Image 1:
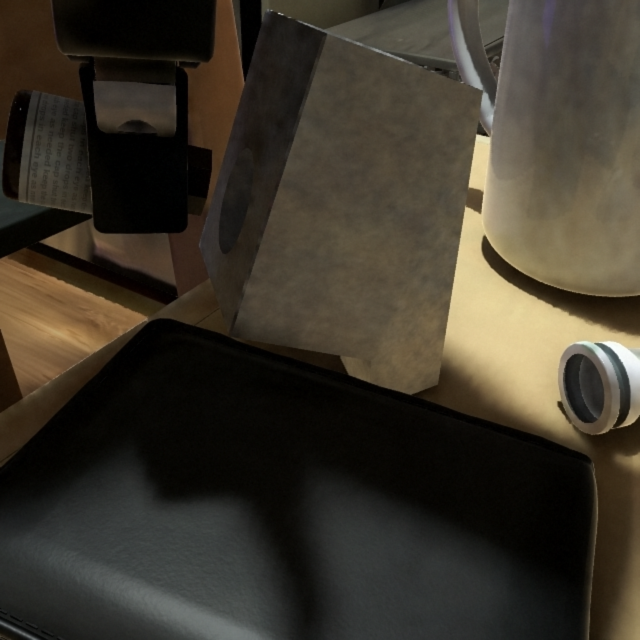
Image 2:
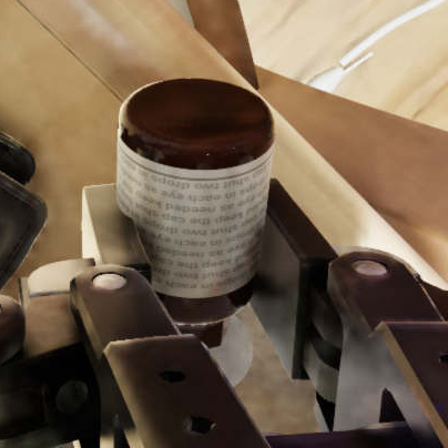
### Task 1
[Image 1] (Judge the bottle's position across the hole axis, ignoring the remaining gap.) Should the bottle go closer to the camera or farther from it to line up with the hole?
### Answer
Farther

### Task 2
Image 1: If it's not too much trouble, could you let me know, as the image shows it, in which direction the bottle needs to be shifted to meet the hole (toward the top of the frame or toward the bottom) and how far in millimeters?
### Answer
Toward the bottom of the frame, 3 mm

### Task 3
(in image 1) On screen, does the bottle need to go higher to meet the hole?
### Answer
No

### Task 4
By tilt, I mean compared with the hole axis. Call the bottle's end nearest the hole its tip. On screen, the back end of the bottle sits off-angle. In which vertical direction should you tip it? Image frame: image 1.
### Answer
Up

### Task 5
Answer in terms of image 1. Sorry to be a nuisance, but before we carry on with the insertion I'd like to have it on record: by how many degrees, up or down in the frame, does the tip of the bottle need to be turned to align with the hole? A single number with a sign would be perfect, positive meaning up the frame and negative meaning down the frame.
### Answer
-3°
